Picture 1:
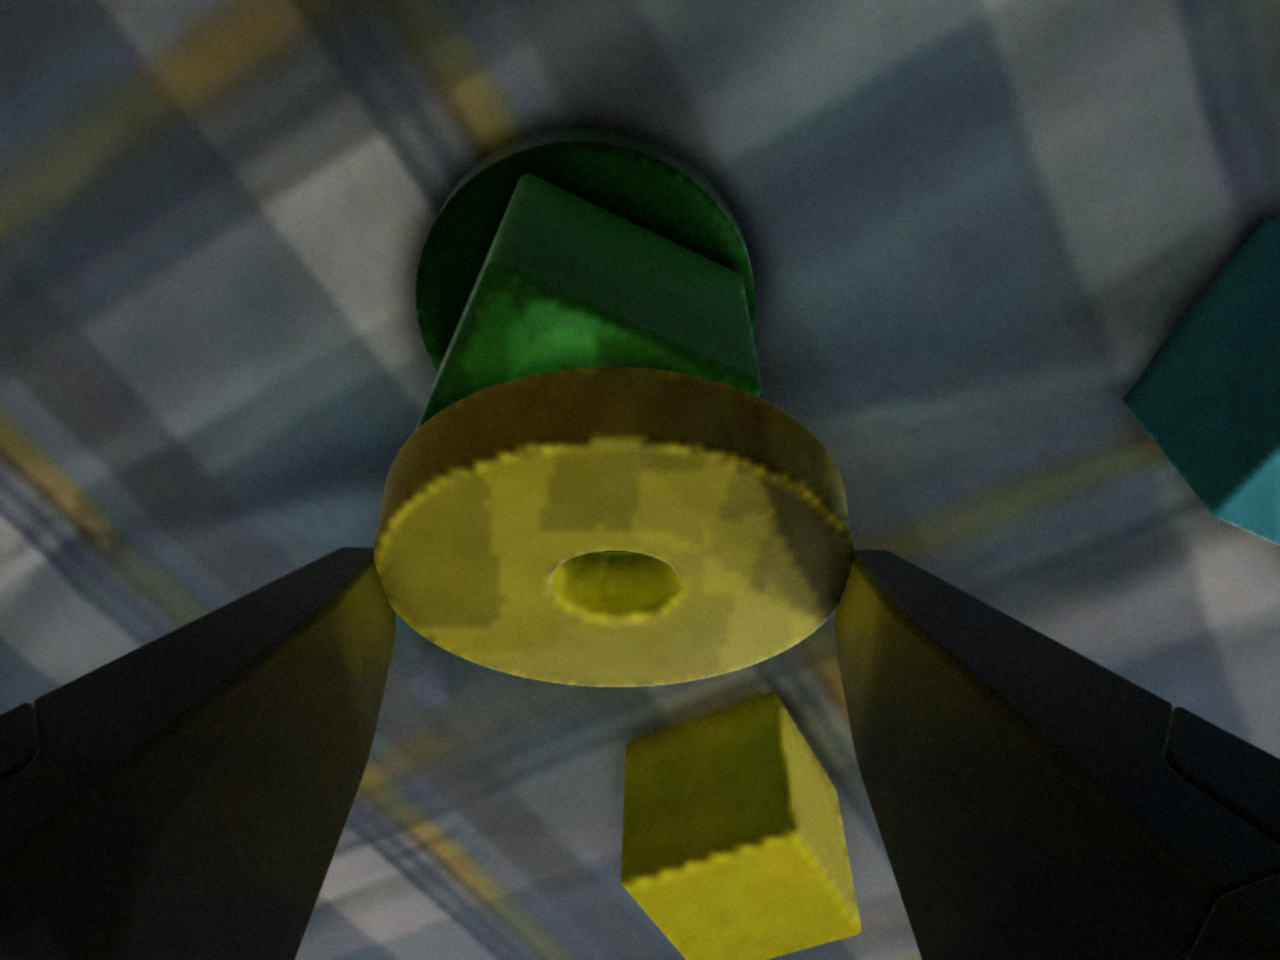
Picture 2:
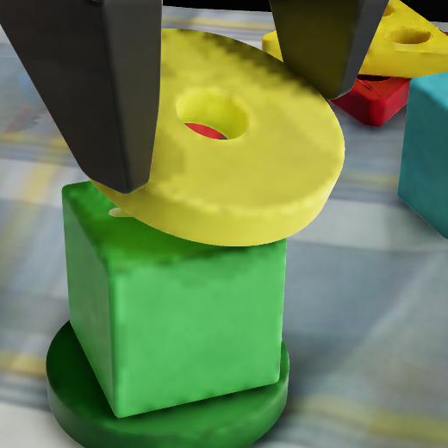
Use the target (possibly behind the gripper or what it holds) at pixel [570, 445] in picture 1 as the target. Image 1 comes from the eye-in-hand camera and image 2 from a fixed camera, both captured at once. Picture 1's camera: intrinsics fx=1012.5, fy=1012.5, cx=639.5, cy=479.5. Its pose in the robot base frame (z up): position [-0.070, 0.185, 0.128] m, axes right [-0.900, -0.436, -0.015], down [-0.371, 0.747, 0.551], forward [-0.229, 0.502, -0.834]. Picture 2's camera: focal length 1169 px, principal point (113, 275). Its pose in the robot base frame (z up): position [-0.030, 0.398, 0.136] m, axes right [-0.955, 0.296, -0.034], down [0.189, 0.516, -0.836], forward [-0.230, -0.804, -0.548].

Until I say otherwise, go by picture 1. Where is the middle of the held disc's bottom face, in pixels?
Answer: (615, 517)

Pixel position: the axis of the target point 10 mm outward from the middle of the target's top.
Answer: (562, 500)

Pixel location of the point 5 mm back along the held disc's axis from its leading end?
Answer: (615, 561)

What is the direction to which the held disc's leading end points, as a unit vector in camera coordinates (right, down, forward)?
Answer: [-0.01, -0.81, 0.59]

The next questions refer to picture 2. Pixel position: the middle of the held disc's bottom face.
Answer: (200, 149)

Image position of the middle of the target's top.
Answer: (169, 208)

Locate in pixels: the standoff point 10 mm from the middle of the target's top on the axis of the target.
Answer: (168, 154)

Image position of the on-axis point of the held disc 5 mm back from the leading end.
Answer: (208, 126)

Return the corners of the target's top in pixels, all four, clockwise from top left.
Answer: (58, 183), (220, 154), (290, 236), (109, 272)

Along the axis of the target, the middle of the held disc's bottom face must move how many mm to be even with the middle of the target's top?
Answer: 9.9 mm

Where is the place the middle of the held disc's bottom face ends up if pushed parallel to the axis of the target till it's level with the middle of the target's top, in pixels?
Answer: (199, 201)

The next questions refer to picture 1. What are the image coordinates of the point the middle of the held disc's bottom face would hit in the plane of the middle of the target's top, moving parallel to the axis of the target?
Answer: (619, 463)

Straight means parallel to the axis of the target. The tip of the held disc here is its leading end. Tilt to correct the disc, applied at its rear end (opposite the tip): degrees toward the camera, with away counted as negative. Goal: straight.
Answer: 20°

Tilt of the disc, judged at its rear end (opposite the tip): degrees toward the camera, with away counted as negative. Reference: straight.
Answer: -20°

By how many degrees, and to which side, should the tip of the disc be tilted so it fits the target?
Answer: 3° to the right

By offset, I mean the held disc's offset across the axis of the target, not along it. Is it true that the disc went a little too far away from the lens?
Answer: Yes

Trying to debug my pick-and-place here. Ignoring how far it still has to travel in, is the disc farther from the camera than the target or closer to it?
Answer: Farther

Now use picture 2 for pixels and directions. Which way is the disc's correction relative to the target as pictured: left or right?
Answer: Left

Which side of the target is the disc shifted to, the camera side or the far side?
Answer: The far side, 2.2 mm.

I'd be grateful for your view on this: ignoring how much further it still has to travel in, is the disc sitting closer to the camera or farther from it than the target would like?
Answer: farther

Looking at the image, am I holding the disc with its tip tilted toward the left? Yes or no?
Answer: Yes

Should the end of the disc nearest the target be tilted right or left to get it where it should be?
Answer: right
